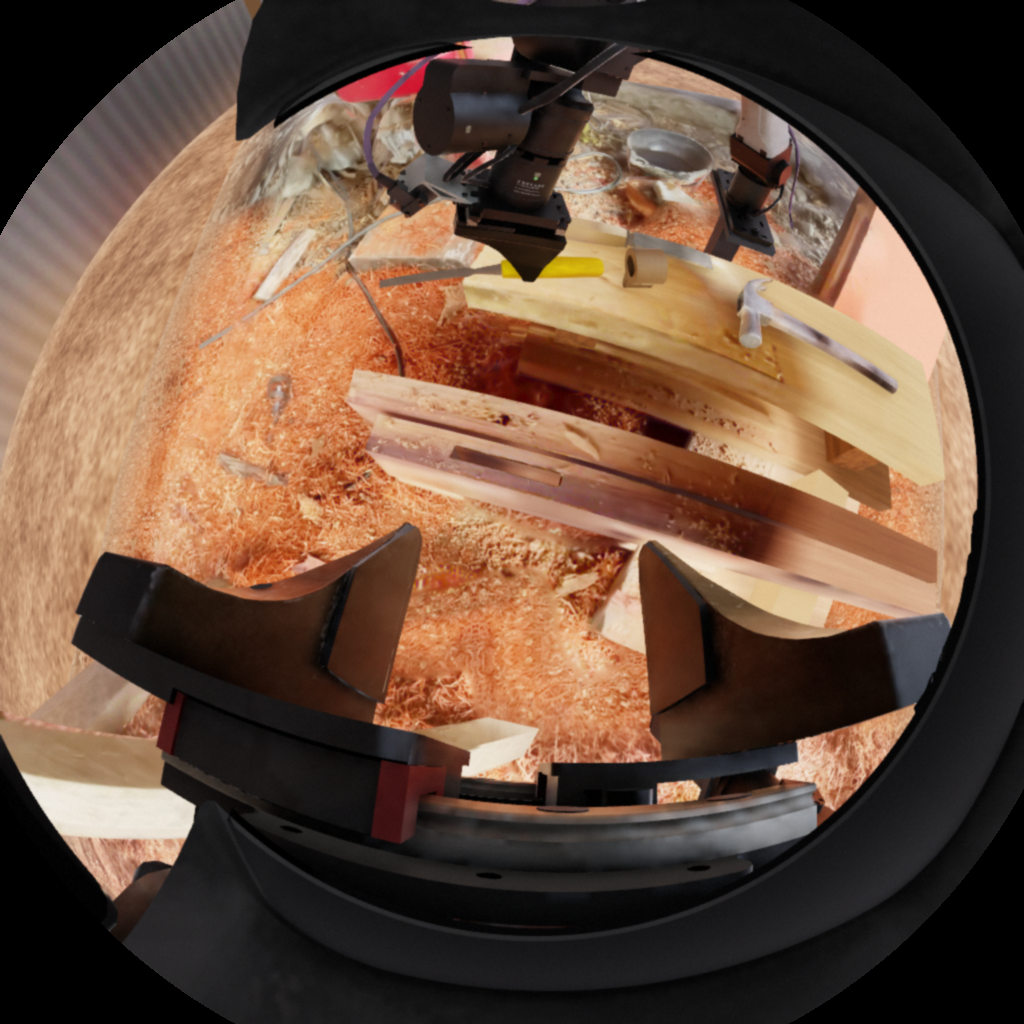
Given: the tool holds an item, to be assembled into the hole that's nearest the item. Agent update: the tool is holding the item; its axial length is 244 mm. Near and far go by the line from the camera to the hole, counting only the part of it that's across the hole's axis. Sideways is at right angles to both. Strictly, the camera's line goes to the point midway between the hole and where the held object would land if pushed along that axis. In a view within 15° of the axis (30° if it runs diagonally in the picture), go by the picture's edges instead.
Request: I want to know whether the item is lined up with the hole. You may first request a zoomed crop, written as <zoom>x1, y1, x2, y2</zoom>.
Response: <zoom>550, 230, 670, 350</zoom>
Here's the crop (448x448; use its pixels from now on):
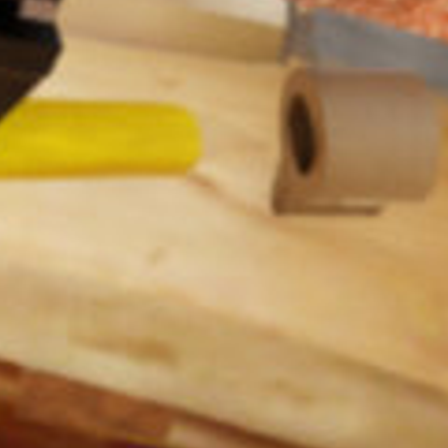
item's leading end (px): (197, 140)
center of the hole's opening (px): (301, 134)
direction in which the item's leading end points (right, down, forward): [0.99, -0.11, 0.06]
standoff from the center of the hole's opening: 32.5 mm
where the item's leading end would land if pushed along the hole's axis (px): (300, 140)
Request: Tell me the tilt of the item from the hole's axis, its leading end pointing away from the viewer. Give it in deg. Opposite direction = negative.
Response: 3
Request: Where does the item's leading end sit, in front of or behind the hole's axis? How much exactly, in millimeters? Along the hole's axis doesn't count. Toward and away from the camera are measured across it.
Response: Hard to tell from this view: somewhere between 0.0 mm and 15.0 mm behind. A closer look or another angle would help.
